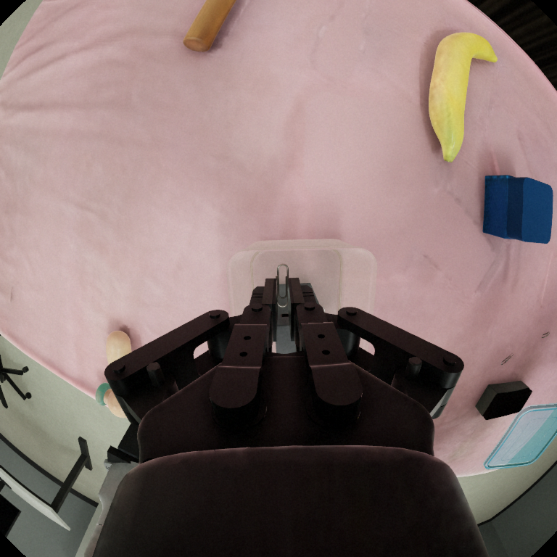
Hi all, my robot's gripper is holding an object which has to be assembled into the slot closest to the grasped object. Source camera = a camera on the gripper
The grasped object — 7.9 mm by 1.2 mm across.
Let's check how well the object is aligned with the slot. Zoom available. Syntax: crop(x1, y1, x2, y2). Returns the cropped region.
crop(250, 250, 350, 350)
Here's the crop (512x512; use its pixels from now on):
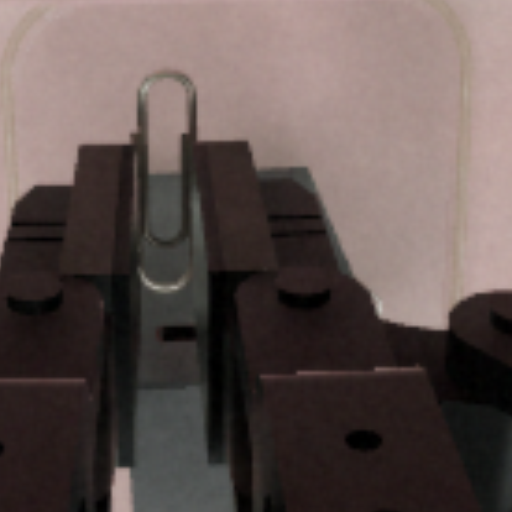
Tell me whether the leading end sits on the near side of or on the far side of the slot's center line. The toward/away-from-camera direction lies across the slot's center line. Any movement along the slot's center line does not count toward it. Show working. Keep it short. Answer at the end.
Leading end at (166, 291), slot at (202, 332)
Gap along the axis ≈ 9.2 mm
Pushed straight in, it lands at (169, 358)
Its miss has a component of 25.2 px to the near side
Scale that way ≈ 3.34 px/mm
Offset = 25.2 / 3.34 = 7.5 mm
=> Near side
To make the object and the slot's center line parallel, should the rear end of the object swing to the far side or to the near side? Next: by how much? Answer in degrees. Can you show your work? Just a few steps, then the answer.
If it were straight, the object would be seen about 67° from end-on
It's seen about 65° from end-on
Its rear end leans 67 - 65 = 2° to the near side, so its leading end points to the far side
=> Far side, 2°
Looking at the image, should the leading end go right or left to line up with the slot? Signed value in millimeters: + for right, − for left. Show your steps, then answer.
Leading end at (166, 291), slot at (202, 332)
Gap along the axis ≈ 9.2 mm
Pushed straight in, it lands at (169, 358)
Its miss has a component of 33.9 px left
Scale that way ≈ 7.76 px/mm
Offset = 33.9 / 7.76 = 4.4 mm
=> 4.4
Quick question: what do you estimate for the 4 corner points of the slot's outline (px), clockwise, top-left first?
(158, 326), (244, 322), (247, 337), (159, 341)
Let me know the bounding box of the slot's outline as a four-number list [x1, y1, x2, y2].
[158, 322, 247, 341]
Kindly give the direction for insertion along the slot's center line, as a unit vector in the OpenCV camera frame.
[0.04, 0.96, 0.29]
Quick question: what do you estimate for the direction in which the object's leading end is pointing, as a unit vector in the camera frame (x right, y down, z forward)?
[0.02, 0.95, 0.32]
